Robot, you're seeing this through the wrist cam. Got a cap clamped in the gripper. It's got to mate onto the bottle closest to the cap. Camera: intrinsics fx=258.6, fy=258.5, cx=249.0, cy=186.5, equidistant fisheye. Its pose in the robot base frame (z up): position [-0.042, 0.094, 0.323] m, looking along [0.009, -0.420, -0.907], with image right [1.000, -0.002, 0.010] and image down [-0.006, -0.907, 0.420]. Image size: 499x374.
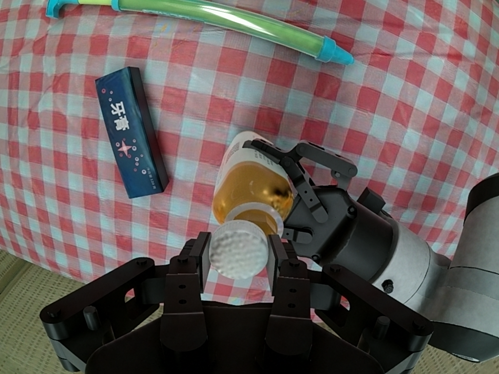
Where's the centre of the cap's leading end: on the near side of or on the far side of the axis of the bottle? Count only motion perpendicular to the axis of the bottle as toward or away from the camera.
Near side

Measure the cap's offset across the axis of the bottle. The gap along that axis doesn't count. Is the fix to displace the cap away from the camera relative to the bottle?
Yes

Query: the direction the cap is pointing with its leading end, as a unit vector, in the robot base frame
[-0.01, -0.13, -0.99]

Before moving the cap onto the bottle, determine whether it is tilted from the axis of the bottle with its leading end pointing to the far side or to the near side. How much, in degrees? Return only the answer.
7.6° to the far side

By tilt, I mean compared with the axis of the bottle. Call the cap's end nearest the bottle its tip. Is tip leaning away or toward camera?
away

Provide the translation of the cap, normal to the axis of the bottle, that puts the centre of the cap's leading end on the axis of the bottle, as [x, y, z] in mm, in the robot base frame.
[9.6, -2.2, 0.0]

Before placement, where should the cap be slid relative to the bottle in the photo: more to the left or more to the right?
It should be slid more to the right.

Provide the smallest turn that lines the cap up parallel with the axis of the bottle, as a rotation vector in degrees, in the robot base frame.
[8, -1, 0]

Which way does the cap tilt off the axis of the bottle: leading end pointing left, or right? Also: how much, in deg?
0.5° left

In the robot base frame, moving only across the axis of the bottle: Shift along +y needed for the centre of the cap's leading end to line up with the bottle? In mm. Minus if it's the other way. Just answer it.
-2.2
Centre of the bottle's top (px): (253, 238)
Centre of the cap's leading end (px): (238, 245)
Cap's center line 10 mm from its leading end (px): (238, 253)
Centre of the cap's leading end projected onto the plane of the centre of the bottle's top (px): (239, 236)
